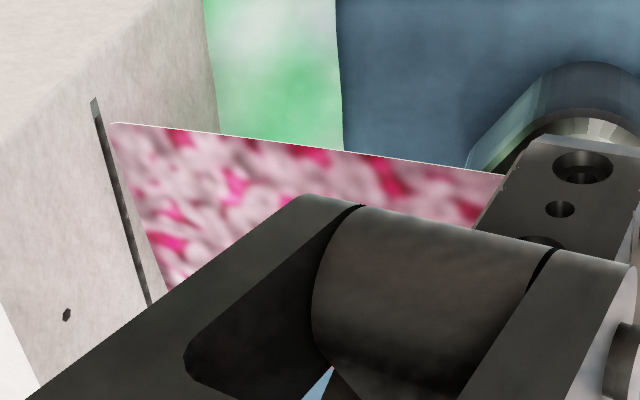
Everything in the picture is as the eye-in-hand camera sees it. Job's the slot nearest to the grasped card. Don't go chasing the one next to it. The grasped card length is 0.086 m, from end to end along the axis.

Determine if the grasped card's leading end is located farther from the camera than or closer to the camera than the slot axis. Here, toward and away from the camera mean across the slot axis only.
closer

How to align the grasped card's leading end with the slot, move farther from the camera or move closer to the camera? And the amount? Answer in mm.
1.7 mm farther

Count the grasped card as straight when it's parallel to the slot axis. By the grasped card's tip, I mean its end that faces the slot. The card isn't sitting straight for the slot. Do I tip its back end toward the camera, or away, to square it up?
Away

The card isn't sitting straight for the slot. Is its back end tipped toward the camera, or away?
Toward
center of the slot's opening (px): [129, 232]
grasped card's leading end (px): [147, 237]
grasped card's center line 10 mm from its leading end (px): [187, 245]
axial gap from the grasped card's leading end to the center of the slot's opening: 5.4 mm
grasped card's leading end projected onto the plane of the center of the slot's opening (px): [124, 232]
